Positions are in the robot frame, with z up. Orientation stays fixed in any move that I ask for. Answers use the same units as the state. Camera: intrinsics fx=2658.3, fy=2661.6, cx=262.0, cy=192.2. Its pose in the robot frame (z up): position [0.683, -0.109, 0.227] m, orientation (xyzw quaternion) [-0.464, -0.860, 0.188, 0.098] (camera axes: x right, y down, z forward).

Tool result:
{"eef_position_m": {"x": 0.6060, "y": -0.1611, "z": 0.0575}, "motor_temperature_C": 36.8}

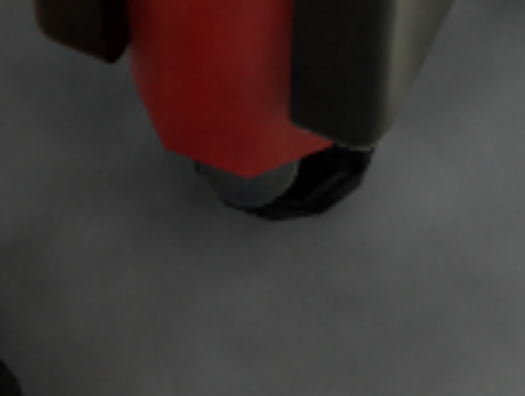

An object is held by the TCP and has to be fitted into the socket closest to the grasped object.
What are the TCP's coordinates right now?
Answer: {"x": 0.6060, "y": -0.1611, "z": 0.0575}
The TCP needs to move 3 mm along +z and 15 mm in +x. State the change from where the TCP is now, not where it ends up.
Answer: {"x": 0.0150, "y": 0.0000, "z": 0.0030}
